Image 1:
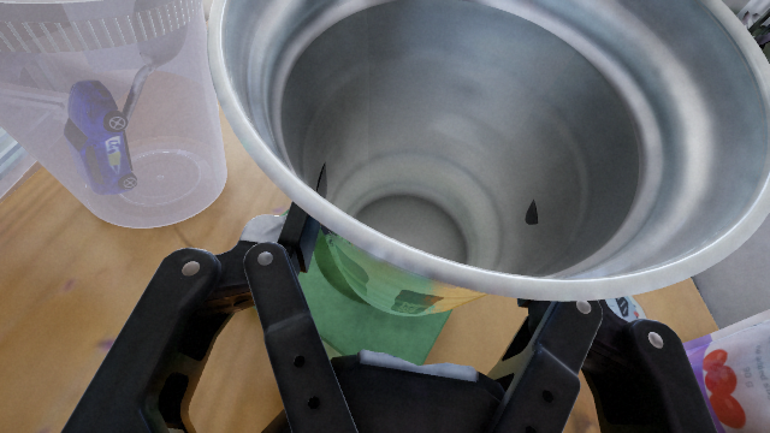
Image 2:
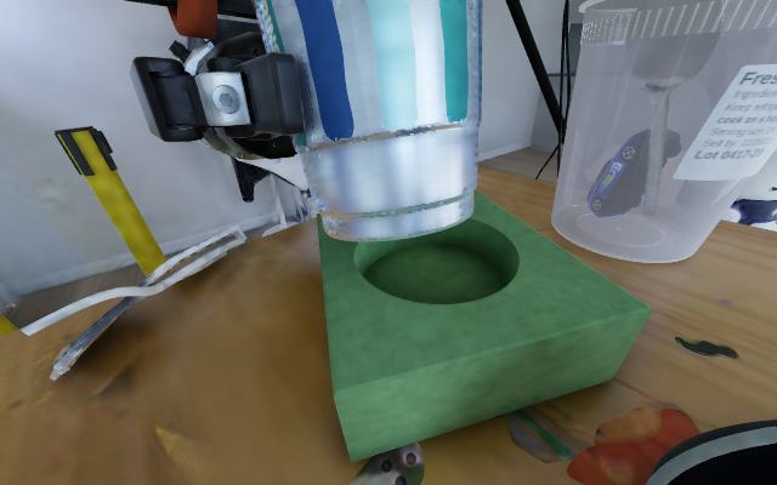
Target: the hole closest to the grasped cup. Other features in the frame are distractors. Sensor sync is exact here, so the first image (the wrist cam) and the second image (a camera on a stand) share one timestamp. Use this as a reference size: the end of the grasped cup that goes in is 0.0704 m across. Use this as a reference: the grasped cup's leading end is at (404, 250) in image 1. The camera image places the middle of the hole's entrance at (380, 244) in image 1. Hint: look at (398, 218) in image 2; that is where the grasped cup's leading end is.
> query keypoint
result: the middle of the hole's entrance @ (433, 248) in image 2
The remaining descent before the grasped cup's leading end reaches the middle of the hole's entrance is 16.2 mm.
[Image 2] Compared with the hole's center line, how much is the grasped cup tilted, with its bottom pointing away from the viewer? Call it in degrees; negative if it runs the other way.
-13

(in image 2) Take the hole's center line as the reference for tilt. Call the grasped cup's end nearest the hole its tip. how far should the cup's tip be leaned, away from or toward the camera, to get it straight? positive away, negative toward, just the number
+13°

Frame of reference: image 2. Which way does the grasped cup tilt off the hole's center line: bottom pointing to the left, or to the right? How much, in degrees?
Right, 7 deg

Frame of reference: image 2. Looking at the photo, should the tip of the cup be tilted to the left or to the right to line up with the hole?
To the left.

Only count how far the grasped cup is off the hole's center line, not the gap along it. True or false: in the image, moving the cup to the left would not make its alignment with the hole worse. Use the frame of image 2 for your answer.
False

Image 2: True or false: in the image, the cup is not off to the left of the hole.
False

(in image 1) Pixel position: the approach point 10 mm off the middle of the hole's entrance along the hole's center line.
(383, 234)

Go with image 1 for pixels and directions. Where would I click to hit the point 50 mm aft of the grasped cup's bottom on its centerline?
(422, 207)

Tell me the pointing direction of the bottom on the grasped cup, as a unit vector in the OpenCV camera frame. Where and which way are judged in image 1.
[-0.08, 0.42, 0.90]

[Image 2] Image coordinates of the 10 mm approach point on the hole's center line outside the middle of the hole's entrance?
(434, 229)

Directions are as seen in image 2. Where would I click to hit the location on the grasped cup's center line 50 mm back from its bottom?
(380, 96)

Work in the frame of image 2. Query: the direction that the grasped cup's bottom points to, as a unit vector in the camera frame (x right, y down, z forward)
[0.15, 0.94, 0.31]

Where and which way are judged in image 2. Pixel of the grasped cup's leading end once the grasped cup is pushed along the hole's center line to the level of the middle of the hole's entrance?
(399, 248)

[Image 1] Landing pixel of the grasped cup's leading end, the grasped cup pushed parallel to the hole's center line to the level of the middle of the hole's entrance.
(397, 265)

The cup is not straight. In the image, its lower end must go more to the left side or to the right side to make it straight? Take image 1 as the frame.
left

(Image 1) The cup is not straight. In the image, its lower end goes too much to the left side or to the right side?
right

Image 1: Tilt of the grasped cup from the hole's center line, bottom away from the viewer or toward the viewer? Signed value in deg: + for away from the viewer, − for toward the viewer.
14
